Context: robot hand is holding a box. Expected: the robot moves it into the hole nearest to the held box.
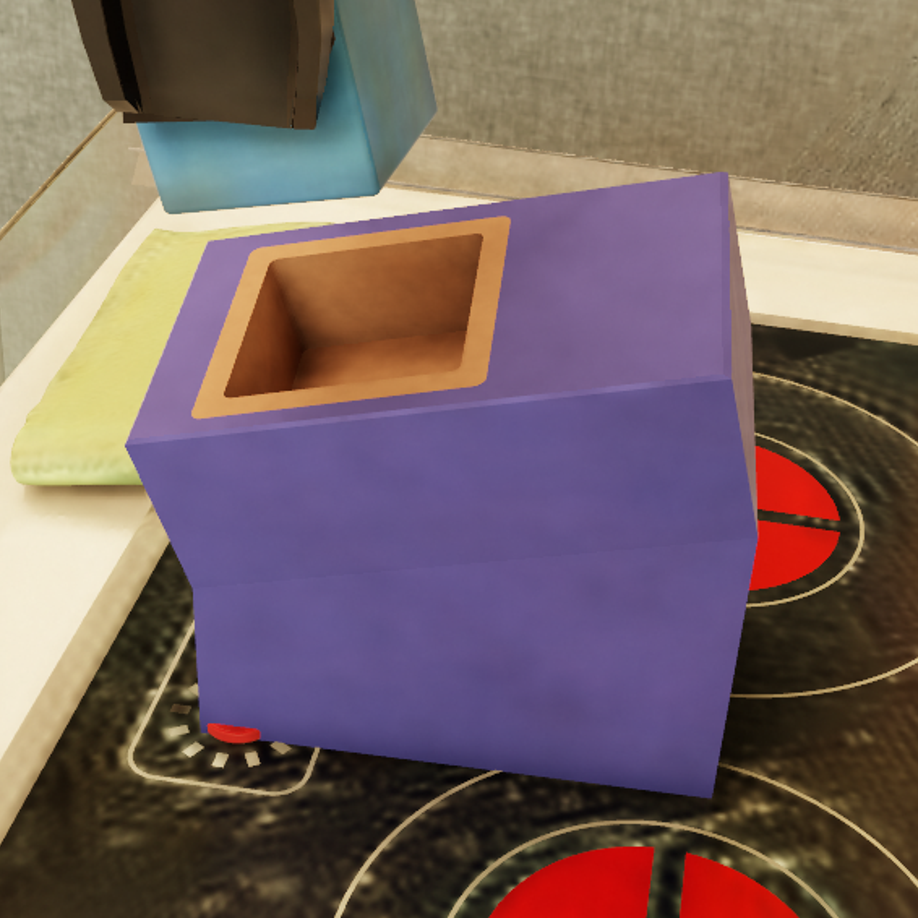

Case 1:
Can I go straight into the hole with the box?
No. Tilt the box's back end 4 degrees left and 9 degrees closer to the camera, pivoting on its leading end. Turn it 6 degrees counterclockwise, as seen from its back end. Then push it straight in.

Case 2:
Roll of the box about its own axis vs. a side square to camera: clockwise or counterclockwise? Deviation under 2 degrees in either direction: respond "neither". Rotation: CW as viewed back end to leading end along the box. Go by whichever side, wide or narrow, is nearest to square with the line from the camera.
Clockwise

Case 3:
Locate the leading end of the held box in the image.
(307, 163)

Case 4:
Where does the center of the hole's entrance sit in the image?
(358, 312)

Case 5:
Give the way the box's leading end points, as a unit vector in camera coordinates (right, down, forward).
[0.18, 0.85, 0.49]

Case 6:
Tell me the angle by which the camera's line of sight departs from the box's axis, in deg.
71

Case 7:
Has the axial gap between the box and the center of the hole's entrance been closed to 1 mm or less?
No

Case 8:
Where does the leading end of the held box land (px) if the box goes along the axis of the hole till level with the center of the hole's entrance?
(358, 314)

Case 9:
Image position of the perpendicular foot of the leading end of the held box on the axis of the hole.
(307, 161)

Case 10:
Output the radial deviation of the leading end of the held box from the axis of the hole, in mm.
0.5
